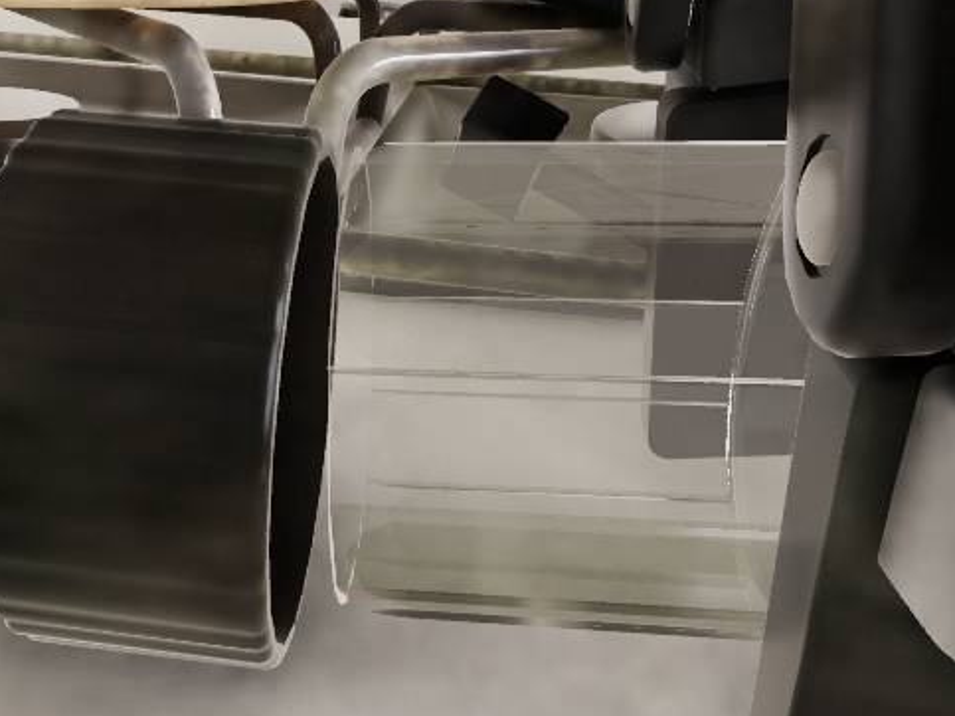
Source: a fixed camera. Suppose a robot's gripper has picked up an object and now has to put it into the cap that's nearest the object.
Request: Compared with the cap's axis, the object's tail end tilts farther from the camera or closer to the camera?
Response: Closer

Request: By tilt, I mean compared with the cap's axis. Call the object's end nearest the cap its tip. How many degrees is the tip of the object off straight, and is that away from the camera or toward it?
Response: 2°, away from the camera

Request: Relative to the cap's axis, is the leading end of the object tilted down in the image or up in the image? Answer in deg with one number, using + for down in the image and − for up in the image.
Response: 3

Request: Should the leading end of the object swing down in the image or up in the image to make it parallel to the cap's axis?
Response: Up

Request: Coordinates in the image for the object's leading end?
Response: [353, 381]

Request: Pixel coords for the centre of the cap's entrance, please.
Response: [309, 405]

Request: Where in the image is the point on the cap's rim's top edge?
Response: [332, 161]

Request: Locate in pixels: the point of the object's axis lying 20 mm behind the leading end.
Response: [607, 390]

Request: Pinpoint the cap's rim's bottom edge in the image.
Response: [286, 637]

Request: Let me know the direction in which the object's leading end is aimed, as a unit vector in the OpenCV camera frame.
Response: [-0.99, -0.05, 0.13]

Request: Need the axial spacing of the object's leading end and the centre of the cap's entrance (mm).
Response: 3.5

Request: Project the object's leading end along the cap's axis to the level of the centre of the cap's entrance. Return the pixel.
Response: [310, 377]

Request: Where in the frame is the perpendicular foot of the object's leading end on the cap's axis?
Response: [350, 409]
